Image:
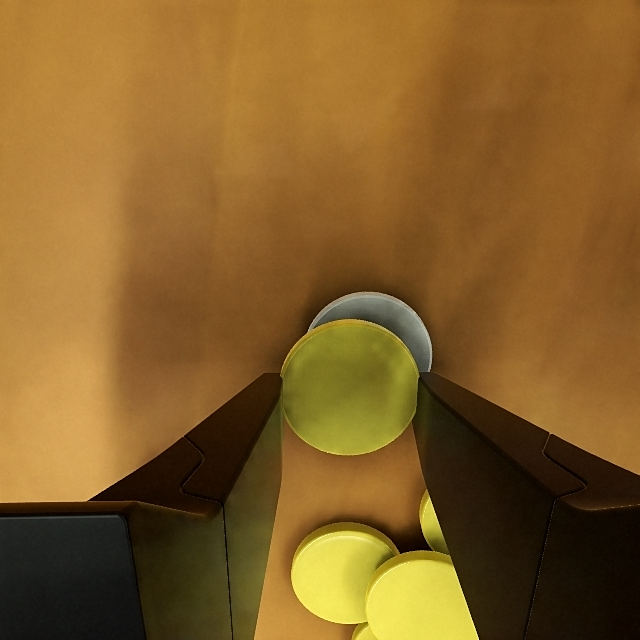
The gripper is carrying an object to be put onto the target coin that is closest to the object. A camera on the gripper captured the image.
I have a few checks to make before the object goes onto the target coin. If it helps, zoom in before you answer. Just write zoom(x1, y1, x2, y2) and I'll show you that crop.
zoom(240, 230, 510, 500)
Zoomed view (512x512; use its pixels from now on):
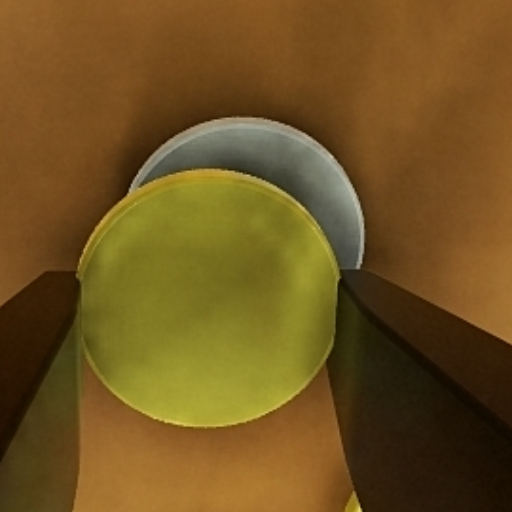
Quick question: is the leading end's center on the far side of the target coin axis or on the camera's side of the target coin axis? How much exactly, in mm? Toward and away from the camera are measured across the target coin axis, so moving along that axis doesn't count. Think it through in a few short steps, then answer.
Leading end at [206, 294], target coin at [241, 242]
Gap along the axis ≈ 8.6 mm
Pushed straight on, it lands at [205, 265]
Its miss has a component of 20.2 px away from the camera
Scale that way ≈ 8.1 px/mm
Offset = 20.2 / 8.1 = 2.5 mm
So: 2.5 mm to the far side
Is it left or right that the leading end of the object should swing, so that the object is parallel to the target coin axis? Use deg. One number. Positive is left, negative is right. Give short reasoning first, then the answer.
Leading end at [206, 294]
10 mm back along its center line: [214, 333]
If it were straight, that would be at [207, 334]
The difference has a component of 6.7 px right
At about 10.16 px/mm, that's 6.7 / 10.16 = 0.7 mm
Its tail end leans asin(0.7 / 10) = 4° that way, so its leading end points left
So: -4
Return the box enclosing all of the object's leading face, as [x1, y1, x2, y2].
[74, 168, 336, 412]
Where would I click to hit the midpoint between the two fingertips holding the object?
[196, 315]
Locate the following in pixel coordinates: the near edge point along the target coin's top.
[232, 122]
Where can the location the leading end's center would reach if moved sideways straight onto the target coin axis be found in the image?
[245, 269]
